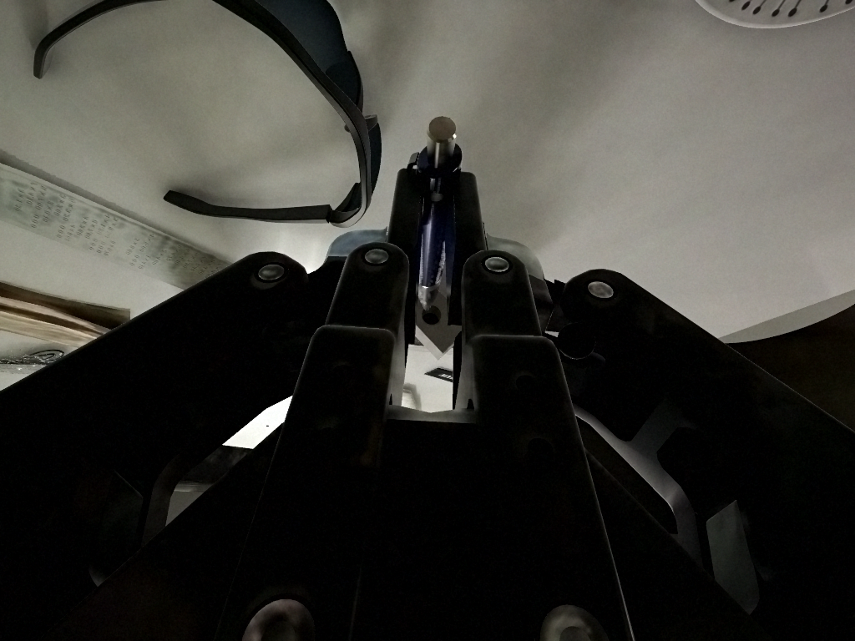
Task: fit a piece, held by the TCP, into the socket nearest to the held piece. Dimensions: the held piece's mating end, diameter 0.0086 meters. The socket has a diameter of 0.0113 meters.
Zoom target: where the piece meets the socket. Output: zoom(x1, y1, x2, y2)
zoom(370, 260, 470, 360)
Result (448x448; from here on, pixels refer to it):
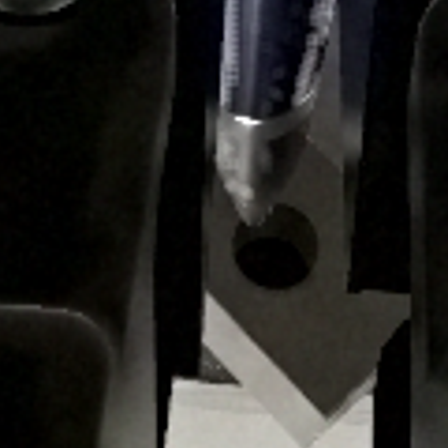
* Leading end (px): (251, 218)
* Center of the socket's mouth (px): (275, 246)
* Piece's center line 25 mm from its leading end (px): (256, 157)
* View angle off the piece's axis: 16 deg
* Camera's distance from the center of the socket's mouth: 24.9 cm
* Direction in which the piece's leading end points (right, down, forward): [-0.03, 0.24, 0.97]

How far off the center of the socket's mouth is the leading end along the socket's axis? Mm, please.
Hard to tell from nearly end-on: probably 6 to 32 mm. A side view would help.
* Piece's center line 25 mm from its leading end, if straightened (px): (258, 170)
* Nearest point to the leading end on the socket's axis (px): (281, 221)
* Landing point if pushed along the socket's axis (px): (247, 243)

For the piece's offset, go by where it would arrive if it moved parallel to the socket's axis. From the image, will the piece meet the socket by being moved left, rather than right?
No

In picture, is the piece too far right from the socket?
No

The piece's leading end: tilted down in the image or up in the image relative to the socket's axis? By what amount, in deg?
3 deg down

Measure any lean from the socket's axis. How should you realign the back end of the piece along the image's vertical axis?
Tilt it down
